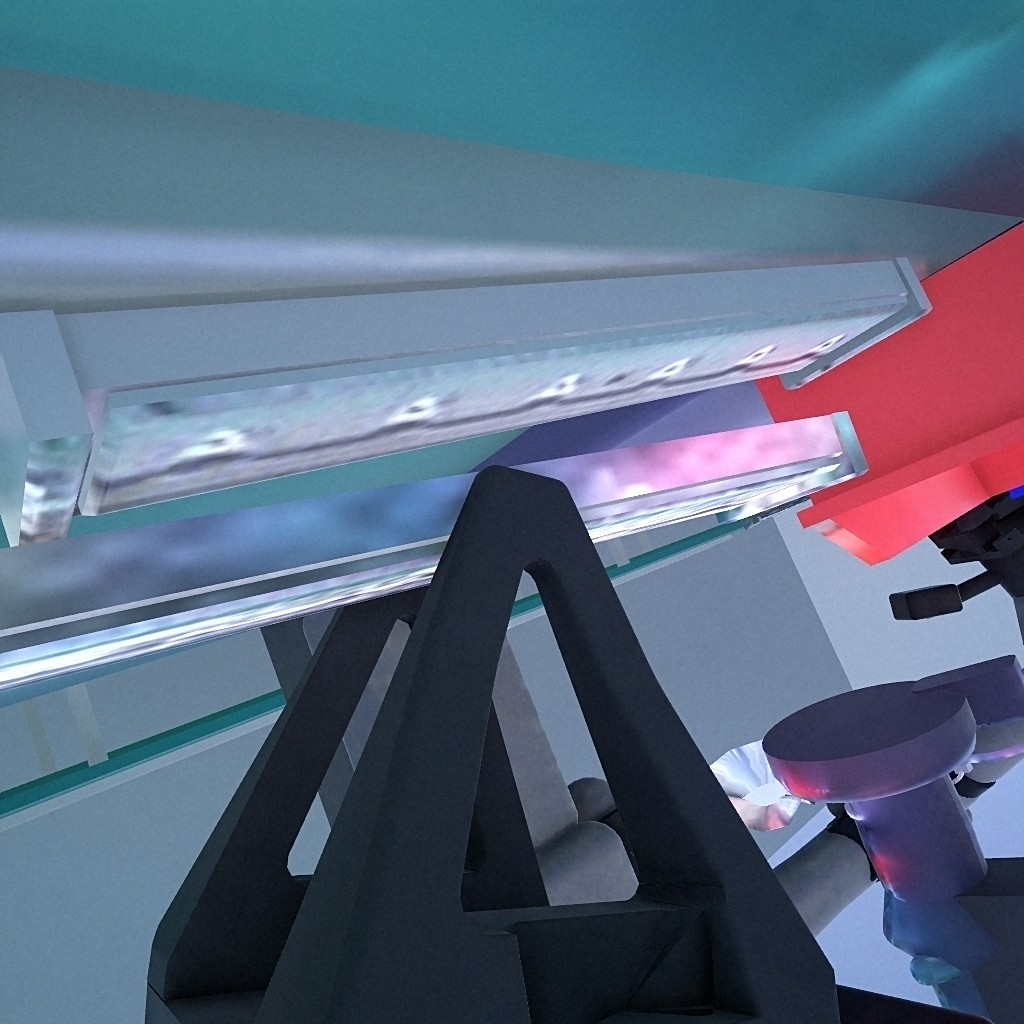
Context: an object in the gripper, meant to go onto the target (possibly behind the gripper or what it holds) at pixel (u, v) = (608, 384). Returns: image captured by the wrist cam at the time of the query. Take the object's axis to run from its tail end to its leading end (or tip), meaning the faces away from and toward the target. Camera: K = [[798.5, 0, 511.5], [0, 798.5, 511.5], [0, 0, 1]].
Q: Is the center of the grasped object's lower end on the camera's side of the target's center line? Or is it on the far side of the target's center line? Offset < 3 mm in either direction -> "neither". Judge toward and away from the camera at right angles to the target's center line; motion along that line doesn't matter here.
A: camera's side

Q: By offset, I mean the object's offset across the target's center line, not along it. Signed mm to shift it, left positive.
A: -34 mm

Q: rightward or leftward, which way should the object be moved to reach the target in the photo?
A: rightward

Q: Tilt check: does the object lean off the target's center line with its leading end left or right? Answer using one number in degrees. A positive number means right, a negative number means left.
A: 5

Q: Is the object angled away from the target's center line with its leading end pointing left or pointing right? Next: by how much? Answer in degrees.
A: 5 degrees right

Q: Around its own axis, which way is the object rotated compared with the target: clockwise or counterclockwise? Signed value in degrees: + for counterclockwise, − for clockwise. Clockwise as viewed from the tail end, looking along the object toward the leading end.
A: 1

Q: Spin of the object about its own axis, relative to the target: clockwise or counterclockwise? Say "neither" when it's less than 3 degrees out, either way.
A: neither
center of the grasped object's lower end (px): (445, 503)
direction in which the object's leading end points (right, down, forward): [-0.29, -0.95, 0.14]
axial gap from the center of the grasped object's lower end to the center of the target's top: 10 mm
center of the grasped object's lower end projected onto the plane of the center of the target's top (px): (424, 452)
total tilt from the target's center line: 5 degrees
